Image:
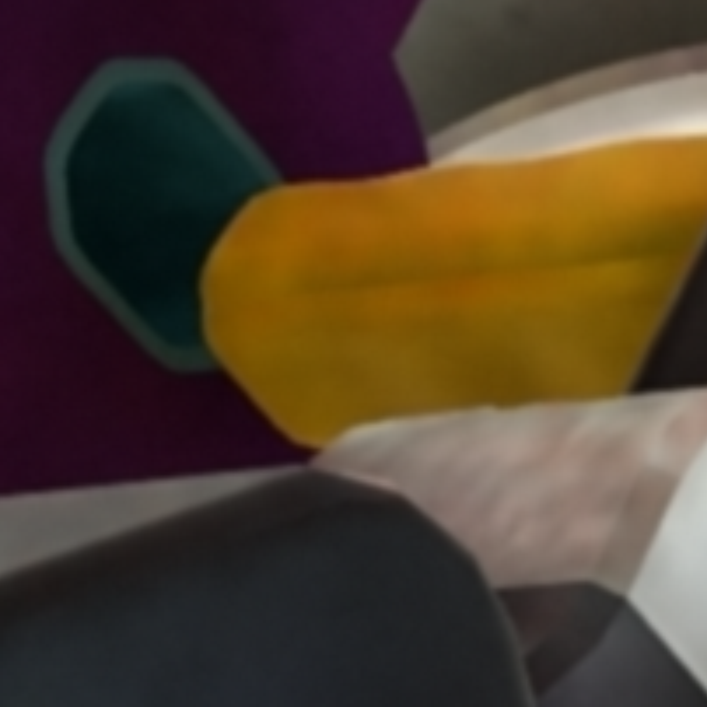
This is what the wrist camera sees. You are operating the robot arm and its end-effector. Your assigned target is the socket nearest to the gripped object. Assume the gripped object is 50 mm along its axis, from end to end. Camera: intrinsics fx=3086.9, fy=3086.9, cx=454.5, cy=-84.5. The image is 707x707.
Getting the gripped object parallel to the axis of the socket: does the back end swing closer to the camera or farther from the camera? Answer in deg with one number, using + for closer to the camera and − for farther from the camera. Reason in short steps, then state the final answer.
If it were straight, the gripped object would be seen about 44° from end-on
It's seen about 41° from end-on
Its back end leans 44 - 41 = 3° closer to the camera, so its leading end points farther from the camera
=> -3
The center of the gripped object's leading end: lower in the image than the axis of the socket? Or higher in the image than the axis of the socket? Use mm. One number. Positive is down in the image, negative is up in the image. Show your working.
Leading end at (277, 320), socket at (174, 213)
Gap along the axis ≈ 5.9 mm
Pushed straight in, it lands at (198, 338)
Its miss has a component of 127.0 px down in the image
Scale that way ≈ 19.98 px/mm
Offset = 127.0 / 19.98 = 6.4 mm
=> 6.4
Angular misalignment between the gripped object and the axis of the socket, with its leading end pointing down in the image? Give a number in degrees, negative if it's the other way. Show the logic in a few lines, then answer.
Leading end at (277, 320)
20 mm back along its center line: (571, 291)
If it were straight, that would be at (579, 248)
The difference has a component of 38.6 px down in the image
At about 22.66 px/mm, that's 38.6 / 22.66 = 1.7 mm
Its back end leans asin(1.7 / 20) = 5° that way, so its leading end points up in the image
=> -5
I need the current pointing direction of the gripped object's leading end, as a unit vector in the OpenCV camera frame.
[-0.69, 0.16, 0.71]
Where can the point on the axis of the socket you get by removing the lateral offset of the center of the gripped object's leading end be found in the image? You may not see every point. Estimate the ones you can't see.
(252, 191)
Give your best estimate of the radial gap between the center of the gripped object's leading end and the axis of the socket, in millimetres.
6.4 mm
